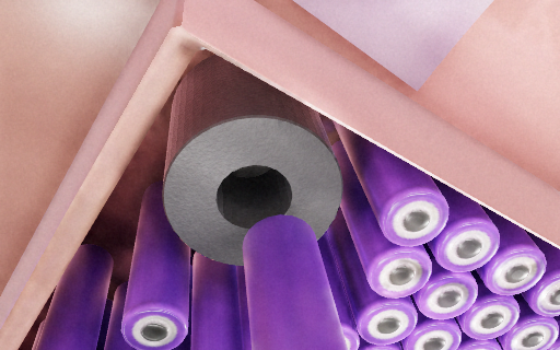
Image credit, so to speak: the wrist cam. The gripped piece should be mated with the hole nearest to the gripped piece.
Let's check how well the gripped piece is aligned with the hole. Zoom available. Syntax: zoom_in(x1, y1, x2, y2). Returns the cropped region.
zoom_in(120, 70, 380, 330)
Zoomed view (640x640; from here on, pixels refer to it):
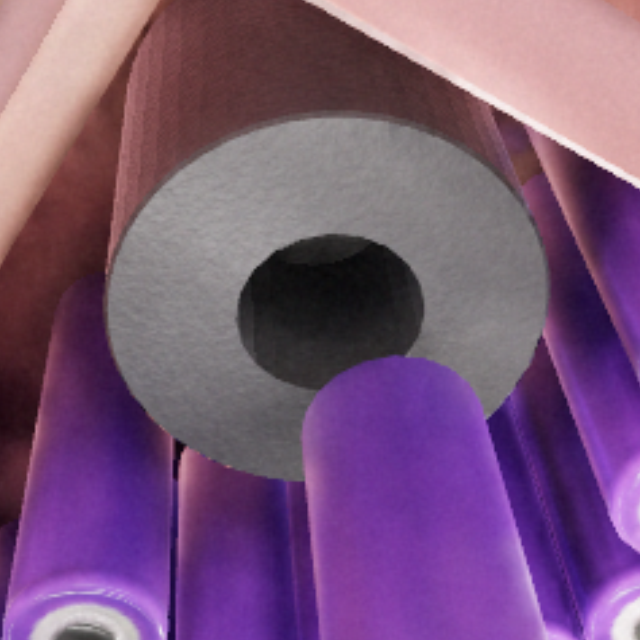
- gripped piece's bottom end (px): (392,424)
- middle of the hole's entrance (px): (331,315)
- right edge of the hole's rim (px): (424,299)
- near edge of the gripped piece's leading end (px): (380,351)
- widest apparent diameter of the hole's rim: 190 px
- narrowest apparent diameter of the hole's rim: 155 px
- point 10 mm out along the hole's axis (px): (338,369)
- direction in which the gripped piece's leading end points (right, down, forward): [-0.12, -0.51, 0.85]
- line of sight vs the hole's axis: 34°
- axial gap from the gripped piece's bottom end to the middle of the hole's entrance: 18.2 mm
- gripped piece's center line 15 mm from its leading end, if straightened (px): (411,529)
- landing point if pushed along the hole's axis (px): (372,321)

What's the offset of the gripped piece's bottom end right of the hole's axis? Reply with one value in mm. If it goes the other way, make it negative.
4.4

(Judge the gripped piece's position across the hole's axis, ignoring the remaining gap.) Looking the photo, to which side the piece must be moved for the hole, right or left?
Left

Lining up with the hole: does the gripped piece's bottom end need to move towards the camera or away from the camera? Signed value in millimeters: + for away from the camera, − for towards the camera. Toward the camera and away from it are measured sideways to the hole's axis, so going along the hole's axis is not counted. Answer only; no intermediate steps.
-1.8

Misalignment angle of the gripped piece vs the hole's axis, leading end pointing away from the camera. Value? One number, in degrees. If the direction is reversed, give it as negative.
1
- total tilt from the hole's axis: 1°
